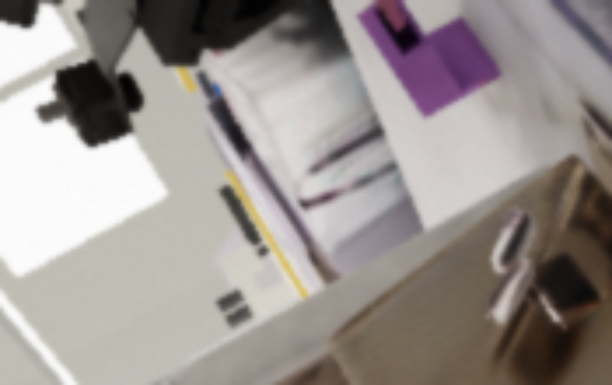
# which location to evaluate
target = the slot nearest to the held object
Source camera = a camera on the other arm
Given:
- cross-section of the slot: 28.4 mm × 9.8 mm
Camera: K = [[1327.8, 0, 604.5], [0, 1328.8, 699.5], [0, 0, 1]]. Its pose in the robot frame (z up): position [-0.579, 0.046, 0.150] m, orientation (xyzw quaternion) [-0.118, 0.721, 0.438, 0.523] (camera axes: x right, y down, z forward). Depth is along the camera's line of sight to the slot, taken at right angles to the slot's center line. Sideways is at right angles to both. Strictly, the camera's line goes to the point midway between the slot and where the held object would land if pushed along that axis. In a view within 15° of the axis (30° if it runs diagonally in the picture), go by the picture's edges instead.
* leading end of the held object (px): (396, 17)
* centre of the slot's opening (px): (397, 26)
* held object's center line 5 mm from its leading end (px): (391, 11)
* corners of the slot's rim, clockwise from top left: (377, 13), (392, 1), (418, 39), (402, 51)
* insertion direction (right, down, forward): [0.28, 0.19, 0.94]
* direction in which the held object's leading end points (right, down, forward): [0.29, 0.19, 0.94]
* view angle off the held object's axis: 46°
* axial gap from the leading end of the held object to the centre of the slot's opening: 4 mm
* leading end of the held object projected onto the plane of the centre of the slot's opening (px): (399, 23)
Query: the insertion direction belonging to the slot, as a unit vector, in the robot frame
[0.37, 0.90, -0.21]
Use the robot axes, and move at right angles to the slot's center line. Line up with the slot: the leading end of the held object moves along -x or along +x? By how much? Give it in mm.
Unclear from this view: probably between 8 mm -x and 2 mm +x. I'd look again from closer, or from another side.
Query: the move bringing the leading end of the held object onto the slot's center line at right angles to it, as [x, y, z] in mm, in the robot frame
[-0.5, 0.6, 1.6]
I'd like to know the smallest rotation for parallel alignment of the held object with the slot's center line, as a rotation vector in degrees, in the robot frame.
[0, 0, 0]
